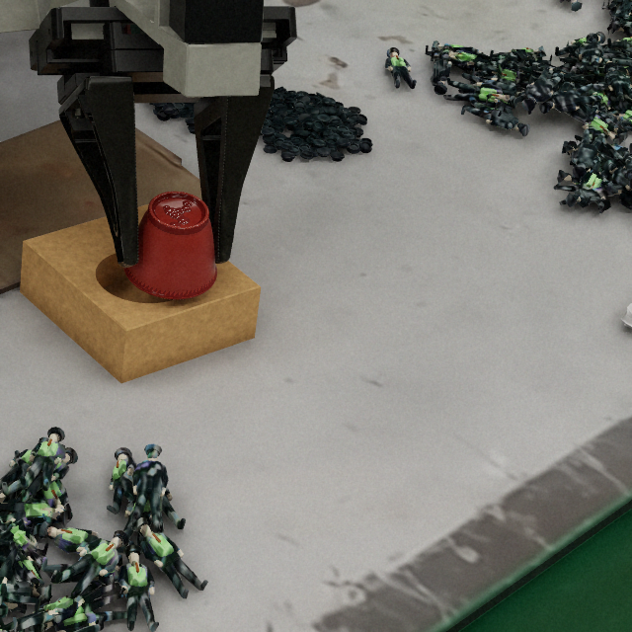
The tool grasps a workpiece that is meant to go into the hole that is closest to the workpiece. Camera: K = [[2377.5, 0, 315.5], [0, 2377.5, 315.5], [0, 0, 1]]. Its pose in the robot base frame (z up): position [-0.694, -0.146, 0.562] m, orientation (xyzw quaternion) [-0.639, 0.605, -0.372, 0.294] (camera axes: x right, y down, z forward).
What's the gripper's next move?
Tilt the workpiece's top 6 degrees further from the camera, pivoting on its leading end. Move the workpiece 10.5 mm to the left and 1.7 mm further from the camera. Then slide it straight in.
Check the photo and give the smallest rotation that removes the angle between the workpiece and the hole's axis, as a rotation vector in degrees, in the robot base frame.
[-2, 6, 0]
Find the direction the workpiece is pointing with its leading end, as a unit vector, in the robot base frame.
[0.11, 0.03, -0.99]
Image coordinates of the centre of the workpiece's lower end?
[170, 270]
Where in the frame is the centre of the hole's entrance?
[144, 276]
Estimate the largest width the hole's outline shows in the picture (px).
97 px
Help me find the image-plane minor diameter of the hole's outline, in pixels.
53 px
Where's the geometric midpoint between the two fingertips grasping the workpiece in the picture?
[175, 263]
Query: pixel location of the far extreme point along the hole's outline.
[146, 250]
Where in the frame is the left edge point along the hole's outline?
[95, 271]
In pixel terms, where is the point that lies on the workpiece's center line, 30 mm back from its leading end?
[178, 212]
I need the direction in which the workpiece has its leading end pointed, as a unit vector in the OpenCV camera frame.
[-0.15, 0.76, 0.63]
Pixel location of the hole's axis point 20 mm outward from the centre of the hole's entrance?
[148, 235]
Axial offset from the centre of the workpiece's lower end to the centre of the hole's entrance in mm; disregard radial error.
5.4 mm
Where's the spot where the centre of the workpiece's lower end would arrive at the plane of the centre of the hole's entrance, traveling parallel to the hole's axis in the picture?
[169, 281]
